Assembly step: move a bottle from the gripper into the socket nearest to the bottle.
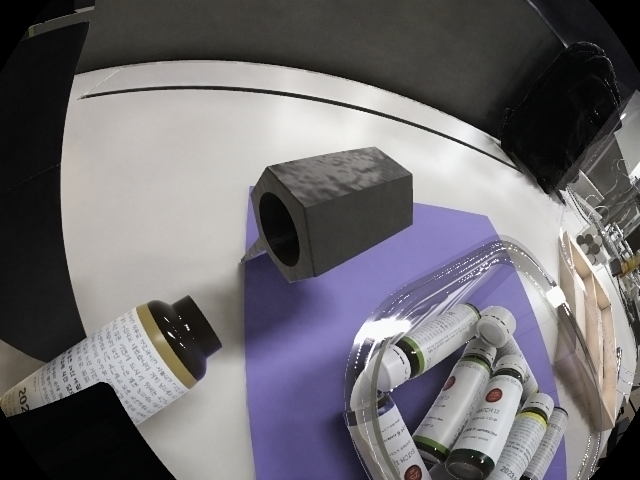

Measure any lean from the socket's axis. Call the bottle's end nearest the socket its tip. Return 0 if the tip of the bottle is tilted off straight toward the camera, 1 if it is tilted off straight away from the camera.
1

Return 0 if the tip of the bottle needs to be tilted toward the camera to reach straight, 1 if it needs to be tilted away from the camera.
0

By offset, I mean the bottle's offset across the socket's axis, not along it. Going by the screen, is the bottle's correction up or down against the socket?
The correction is up on the screen.

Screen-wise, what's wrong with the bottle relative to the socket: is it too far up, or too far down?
It's too far down on the screen.

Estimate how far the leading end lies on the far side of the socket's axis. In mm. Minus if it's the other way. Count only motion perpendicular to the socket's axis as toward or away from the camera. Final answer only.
-7.7

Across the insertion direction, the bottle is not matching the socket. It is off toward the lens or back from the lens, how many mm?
Toward the lens, 7.7 mm.

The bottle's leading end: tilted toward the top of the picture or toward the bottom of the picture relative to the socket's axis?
up

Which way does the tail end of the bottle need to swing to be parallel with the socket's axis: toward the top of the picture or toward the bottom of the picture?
up

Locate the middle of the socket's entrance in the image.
(277, 230)

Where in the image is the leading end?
(204, 321)

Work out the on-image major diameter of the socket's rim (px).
79 px

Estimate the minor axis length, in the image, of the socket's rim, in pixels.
31 px

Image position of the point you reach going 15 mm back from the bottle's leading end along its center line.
(157, 352)

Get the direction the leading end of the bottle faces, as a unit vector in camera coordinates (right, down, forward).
[0.66, -0.42, 0.62]

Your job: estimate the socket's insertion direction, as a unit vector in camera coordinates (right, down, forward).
[0.78, -0.34, 0.52]

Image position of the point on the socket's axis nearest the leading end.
(181, 268)

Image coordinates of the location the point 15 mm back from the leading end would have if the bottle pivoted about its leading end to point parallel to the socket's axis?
(153, 344)

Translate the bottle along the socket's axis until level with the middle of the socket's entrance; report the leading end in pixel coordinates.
(306, 272)
